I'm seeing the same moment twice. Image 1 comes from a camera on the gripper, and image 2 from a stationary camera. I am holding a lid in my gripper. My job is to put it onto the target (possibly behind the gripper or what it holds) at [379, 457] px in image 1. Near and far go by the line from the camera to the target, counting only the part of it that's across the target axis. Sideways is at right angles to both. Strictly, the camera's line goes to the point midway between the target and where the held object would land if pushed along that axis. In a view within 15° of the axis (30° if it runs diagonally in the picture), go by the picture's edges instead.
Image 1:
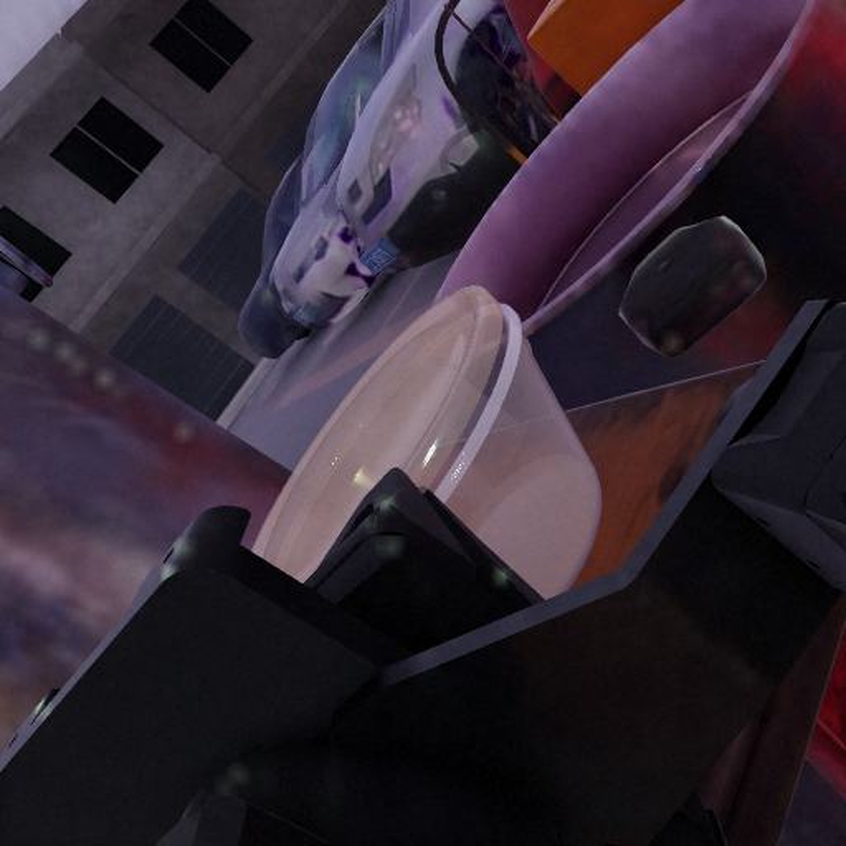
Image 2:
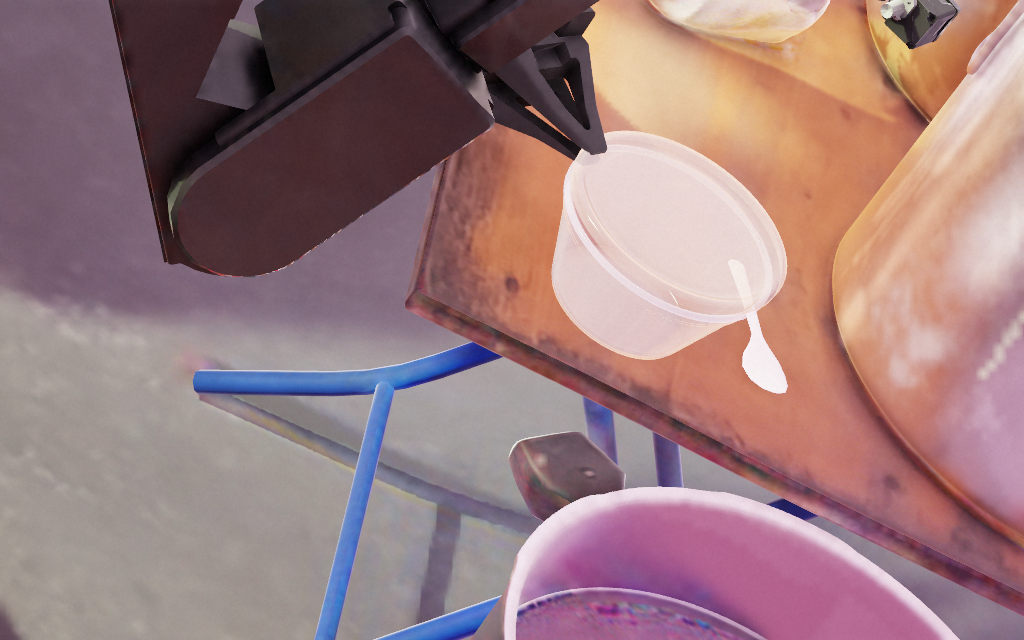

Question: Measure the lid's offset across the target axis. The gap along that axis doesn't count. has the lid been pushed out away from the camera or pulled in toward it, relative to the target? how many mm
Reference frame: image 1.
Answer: pushed out away from the camera, 1.1 mm

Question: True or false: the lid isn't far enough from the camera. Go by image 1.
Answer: False

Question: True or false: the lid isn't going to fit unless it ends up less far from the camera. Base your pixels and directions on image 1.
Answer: True

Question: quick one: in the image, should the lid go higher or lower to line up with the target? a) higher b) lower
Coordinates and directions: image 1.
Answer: a

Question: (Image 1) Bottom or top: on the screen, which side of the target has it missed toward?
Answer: bottom
